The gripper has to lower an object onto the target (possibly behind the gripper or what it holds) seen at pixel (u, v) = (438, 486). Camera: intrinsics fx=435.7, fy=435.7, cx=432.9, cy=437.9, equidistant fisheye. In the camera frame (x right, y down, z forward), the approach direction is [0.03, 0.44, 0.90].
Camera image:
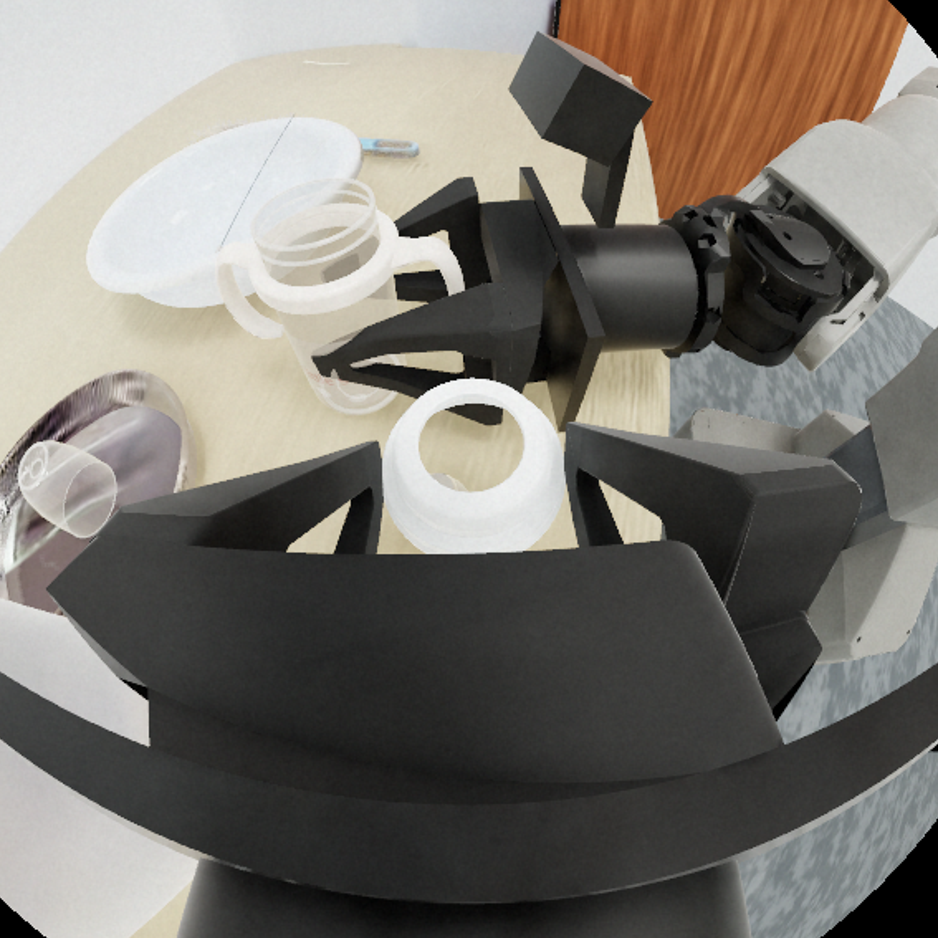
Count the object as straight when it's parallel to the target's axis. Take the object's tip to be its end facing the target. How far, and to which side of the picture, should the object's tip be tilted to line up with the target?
4.1° to the left
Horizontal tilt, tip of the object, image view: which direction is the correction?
Left
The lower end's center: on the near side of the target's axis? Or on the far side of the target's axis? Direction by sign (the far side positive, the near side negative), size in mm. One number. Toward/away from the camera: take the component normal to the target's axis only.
-2.4
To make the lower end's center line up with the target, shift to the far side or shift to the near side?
far side
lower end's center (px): [473, 475]
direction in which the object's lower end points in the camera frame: [0.11, 0.42, 0.90]
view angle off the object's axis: 19.8°
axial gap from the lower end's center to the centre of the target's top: 16.5 mm
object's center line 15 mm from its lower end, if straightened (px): [476, 453]
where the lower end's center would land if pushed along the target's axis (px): [470, 494]
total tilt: 4.4°
